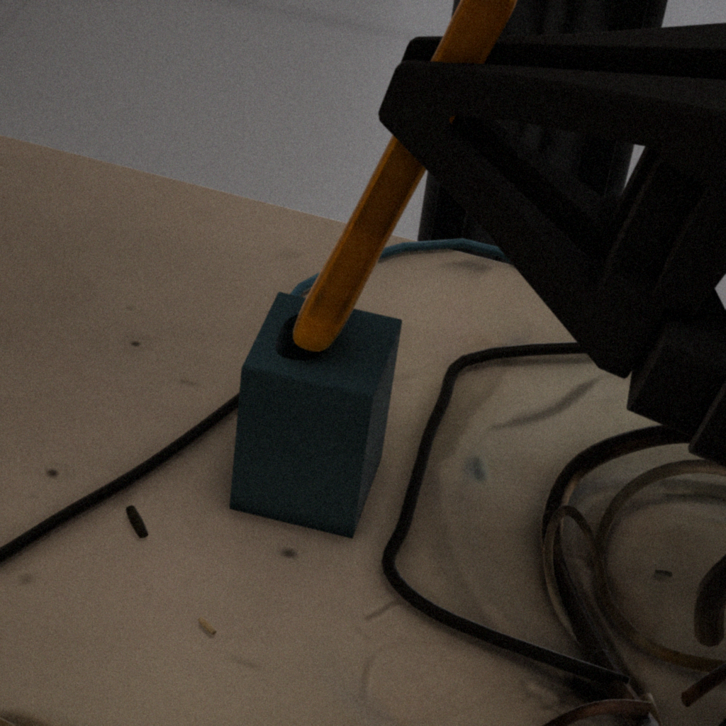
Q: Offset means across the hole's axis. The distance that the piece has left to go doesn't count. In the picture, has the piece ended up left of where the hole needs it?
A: No
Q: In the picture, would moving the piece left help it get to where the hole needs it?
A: Yes
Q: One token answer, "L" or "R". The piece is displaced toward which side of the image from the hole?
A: R
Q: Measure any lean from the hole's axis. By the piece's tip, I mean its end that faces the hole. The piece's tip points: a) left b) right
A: a
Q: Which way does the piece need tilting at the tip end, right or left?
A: Right
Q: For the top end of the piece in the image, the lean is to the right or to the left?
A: right
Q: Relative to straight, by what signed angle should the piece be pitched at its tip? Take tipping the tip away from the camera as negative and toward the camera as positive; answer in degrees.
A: -2°
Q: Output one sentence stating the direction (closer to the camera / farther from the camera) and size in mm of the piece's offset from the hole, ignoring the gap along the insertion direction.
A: The piece is 2.9 mm closer to the camera.
